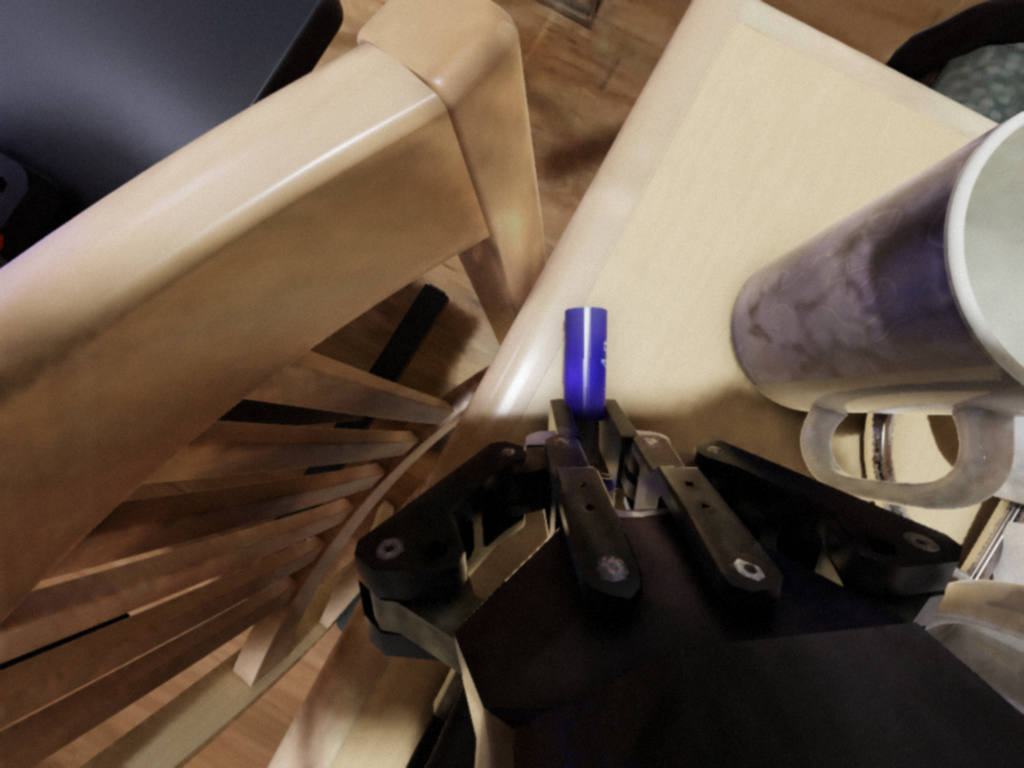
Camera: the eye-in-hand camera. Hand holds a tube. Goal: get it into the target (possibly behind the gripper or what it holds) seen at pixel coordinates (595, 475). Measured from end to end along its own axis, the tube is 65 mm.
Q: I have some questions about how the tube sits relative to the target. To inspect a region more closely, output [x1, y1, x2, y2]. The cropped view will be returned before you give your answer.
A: [520, 330, 690, 500]
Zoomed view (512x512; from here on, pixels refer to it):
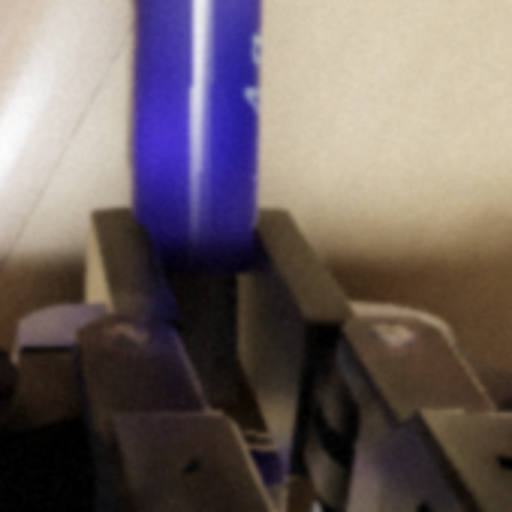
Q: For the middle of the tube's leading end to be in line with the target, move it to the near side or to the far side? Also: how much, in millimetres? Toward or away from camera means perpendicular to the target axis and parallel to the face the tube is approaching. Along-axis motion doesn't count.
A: Unclear from this view: probably between 3.0 mm to the near side and 10.0 mm to the far side. A closer look or another angle would help.
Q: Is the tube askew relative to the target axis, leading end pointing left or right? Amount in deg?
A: Right, 3 degrees
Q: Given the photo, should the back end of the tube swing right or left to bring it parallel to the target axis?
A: Right
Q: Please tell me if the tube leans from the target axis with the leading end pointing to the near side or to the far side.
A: Far side
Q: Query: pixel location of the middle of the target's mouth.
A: (226, 436)
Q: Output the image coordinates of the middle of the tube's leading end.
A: (190, 395)
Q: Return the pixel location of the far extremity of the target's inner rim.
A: (226, 429)
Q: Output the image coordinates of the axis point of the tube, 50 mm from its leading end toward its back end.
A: (197, 45)
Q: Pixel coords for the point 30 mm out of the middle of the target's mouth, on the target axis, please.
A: (243, 228)
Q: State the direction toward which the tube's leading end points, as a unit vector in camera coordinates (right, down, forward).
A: [-0.02, 1.00, 0.00]
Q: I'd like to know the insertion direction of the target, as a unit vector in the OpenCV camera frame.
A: [-0.10, 0.99, -0.06]
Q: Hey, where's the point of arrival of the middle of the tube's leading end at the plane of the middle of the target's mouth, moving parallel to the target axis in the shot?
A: (187, 434)
